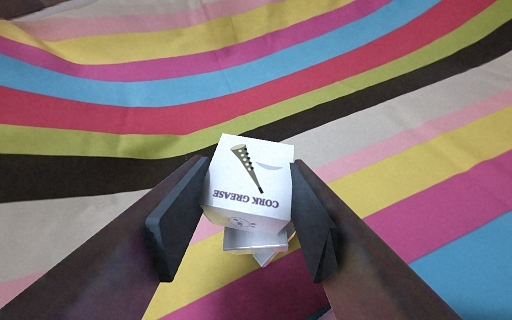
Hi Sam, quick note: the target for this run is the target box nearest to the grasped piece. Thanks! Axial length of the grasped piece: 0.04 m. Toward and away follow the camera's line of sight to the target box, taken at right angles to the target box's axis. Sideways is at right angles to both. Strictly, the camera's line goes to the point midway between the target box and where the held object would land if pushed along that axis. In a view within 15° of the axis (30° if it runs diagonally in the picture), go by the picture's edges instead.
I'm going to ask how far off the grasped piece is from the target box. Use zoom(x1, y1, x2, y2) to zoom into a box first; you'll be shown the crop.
zoom(190, 140, 340, 290)
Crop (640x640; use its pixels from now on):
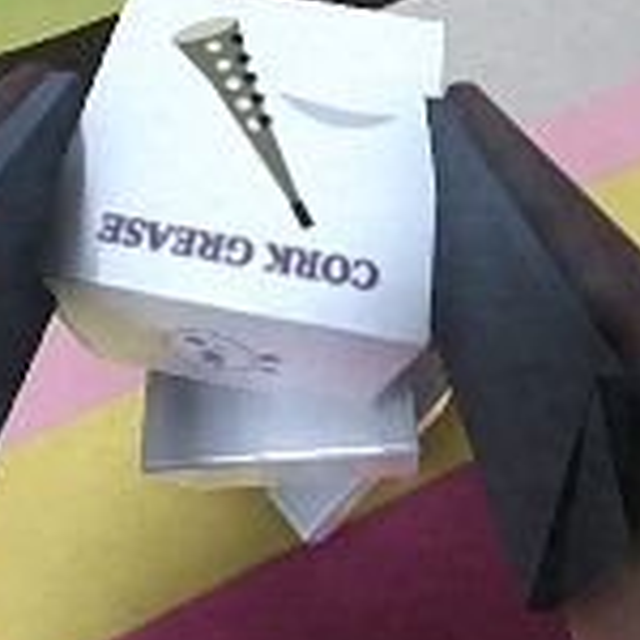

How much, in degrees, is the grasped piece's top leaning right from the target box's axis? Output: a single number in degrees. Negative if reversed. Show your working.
Leading end at [252, 253]
30 mm back along its center line: [258, 165]
If it were straight, that would be at [211, 164]
The difference has a component of 42.5 px right
At about 8.28 px/mm, that's 42.5 / 8.28 = 5.1 mm
Its top leans asin(5.1 / 30) = 10° that way, so its leading end points left
So: 10

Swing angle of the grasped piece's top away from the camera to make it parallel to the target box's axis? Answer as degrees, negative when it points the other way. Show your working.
Leading end at [252, 253]
30 mm back along its center line: [258, 165]
If it were straight, that would be at [211, 164]
The difference has a component of 18.5 px towards the camera
At about 7.13 px/mm, that's 18.5 / 7.13 = 2.6 mm
Its top leans asin(2.6 / 30) = 5° that way, so its leading end points away from the camera
So: 5

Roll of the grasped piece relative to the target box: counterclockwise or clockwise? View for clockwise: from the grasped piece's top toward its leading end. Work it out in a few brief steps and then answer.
Across its leading end, its midline runs from [131, 230] to [374, 277]
Matched to the target box, that would run from [126, 256] to [374, 251]
So it's rolled about 13° clockwise
So: Clockwise

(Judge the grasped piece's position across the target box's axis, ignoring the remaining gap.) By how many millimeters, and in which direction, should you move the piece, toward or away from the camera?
6.7 mm toward the camera

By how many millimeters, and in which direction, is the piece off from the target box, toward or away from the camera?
6.7 mm away from the camera

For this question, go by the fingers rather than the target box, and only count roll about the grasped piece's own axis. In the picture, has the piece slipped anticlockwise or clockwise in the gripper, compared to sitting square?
clockwise

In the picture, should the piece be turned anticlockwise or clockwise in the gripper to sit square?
anticlockwise
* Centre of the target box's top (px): [270, 301]
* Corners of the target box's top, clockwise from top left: [156, 185], [379, 162], [423, 455], [135, 474]
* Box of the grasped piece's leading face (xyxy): [90, 127, 385, 413]
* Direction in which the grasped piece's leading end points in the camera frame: [-0.06, 0.57, 0.82]
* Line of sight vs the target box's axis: 19 degrees
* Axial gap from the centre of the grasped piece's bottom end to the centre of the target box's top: 4.3 mm
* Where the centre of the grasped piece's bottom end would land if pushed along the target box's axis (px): [256, 263]
